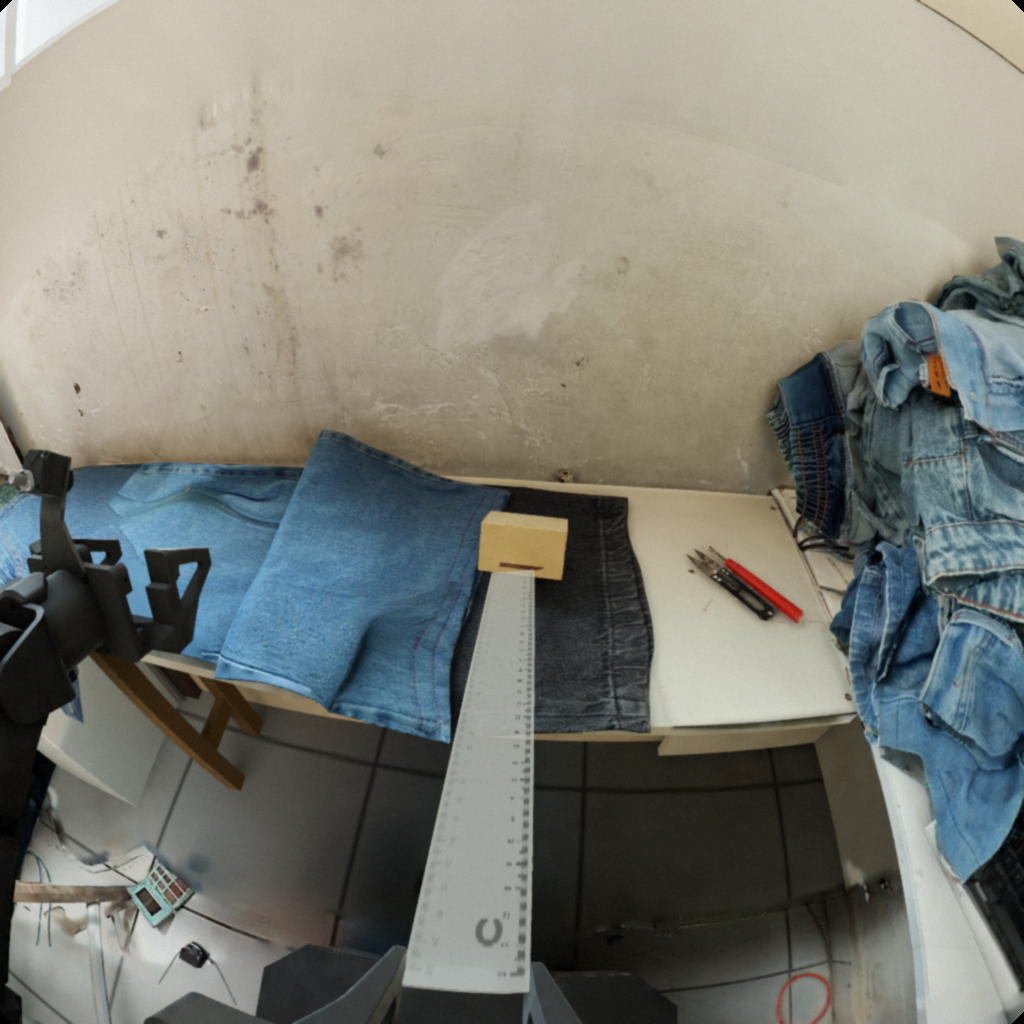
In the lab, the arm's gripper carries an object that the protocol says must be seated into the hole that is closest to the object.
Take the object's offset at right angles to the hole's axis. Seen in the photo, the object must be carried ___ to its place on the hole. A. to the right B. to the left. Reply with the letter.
A
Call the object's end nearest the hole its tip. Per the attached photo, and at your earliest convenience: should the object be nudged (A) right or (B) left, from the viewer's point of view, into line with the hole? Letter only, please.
A
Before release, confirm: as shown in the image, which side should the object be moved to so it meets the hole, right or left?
Right
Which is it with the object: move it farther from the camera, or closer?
Move it closer to the camera, 5.1 mm.
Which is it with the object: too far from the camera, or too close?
Too far from the camera, 5.1 mm.
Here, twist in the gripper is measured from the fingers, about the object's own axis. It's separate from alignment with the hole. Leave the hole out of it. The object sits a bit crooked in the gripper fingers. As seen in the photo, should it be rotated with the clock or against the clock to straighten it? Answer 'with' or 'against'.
with
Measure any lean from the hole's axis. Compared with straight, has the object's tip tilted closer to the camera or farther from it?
Closer to the camera.
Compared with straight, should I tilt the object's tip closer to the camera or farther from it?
Farther from the camera.
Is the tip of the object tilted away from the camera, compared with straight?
No
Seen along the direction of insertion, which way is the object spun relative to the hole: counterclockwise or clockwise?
It's spun counterclockwise.
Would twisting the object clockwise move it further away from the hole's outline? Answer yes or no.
No
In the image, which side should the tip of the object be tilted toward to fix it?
Right
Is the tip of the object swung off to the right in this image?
No.
